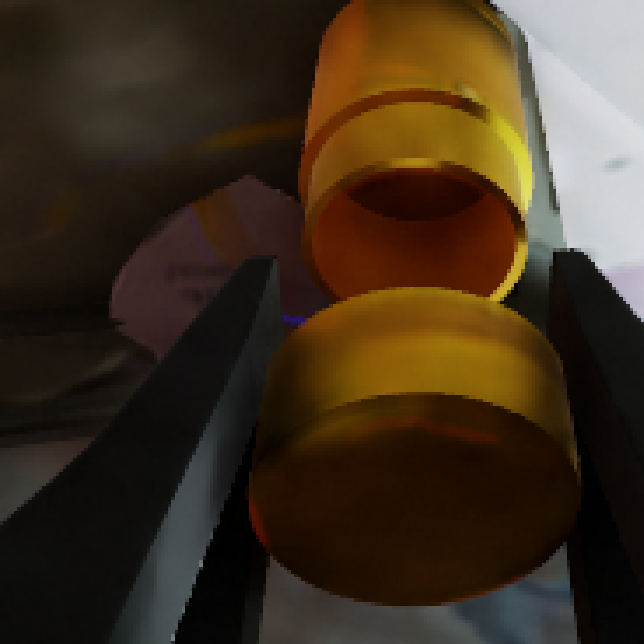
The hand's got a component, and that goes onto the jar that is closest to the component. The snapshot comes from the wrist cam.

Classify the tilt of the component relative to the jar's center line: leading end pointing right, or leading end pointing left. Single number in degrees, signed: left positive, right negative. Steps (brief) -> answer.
Leading end at [415, 399]
10 mm back along its center line: [415, 498]
If it were straight, that would be at [414, 498]
The difference has a component of 1.7 px right
At about 11.72 px/mm, that's 1.7 / 11.72 = 0.1 mm
Its back end leans asin(0.1 / 10) = 1° that way, so its leading end points left
Answer: +1

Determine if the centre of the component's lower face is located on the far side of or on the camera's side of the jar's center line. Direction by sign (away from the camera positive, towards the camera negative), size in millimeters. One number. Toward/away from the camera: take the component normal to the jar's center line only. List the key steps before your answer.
Leading end at [415, 399], jar at [414, 248]
Gap along the axis ≈ 17.4 mm
Pushed straight on, it lands at [417, 264]
Its miss has a component of 16.6 px away from the camera
Scale that way ≈ 6.98 px/mm
Offset = 16.6 / 6.98 = 2.4 mm
Answer: +2.4

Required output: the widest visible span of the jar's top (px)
226 px

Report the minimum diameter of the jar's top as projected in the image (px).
171 px

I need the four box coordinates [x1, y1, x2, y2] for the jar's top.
[301, 157, 527, 329]
